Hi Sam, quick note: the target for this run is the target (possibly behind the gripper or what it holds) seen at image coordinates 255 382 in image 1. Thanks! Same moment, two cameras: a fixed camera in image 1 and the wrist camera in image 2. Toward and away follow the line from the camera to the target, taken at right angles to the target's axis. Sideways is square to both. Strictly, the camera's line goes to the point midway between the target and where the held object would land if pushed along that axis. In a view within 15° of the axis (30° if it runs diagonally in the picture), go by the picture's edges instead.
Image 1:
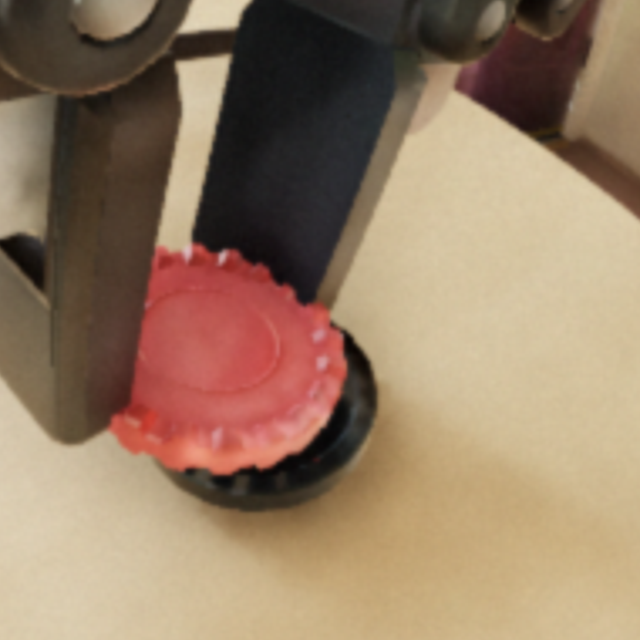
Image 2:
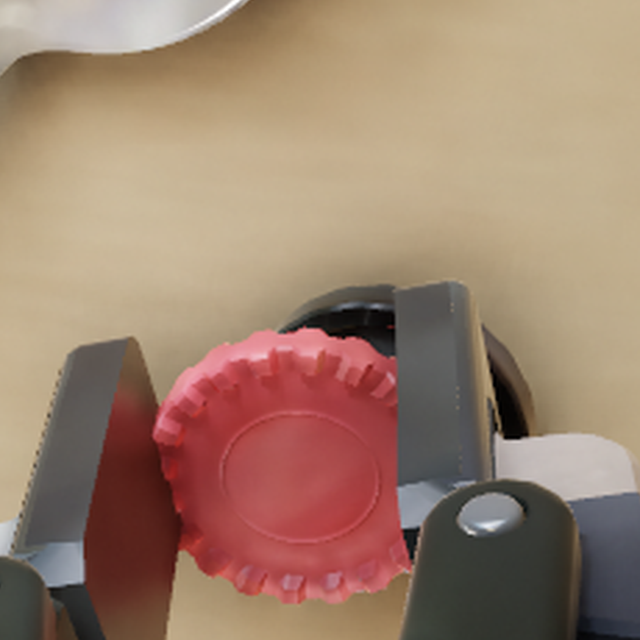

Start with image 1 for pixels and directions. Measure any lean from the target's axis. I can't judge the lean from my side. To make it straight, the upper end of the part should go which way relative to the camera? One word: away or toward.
toward
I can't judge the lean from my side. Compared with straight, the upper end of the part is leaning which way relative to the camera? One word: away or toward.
away
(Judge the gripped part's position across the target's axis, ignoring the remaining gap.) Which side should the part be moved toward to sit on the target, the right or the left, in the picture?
right
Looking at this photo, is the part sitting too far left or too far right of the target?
It's sitting too far left.
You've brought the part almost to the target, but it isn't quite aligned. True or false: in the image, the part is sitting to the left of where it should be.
True
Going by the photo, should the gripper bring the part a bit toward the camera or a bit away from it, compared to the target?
A bit away from the camera, 2.2 mm.
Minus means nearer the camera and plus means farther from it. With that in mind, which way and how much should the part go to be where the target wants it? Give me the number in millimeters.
+2.2 mm
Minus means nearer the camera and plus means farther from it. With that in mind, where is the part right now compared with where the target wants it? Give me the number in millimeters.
-2.2 mm
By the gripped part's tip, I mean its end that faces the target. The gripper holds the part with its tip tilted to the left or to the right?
The tip is tilted to the left.
